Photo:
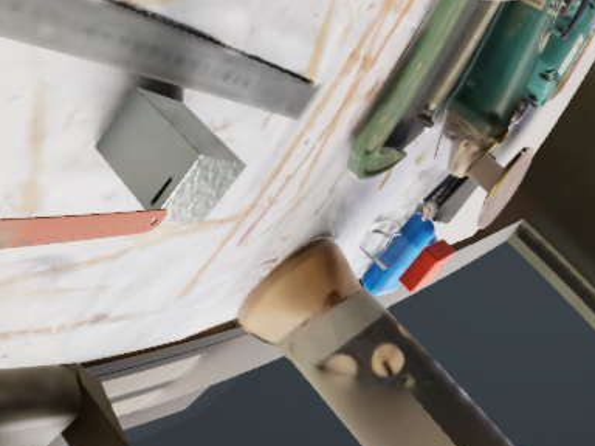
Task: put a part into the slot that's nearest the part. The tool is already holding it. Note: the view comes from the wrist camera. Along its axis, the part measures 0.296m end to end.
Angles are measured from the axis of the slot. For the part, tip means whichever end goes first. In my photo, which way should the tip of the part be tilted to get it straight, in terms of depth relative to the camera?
Toward the camera
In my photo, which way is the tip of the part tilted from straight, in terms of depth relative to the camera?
Away from the camera
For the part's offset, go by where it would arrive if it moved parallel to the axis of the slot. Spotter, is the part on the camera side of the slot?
Yes
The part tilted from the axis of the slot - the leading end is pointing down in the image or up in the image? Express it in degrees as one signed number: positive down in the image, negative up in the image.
-5.0
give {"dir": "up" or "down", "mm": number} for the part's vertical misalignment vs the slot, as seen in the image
{"dir": "down", "mm": 11.9}
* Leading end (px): [162, 219]
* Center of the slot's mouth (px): [161, 191]
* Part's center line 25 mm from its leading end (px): [129, 223]
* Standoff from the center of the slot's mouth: 6.0 mm
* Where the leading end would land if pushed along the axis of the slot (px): [170, 220]
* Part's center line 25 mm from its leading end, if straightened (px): [122, 216]
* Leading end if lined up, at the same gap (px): [152, 190]
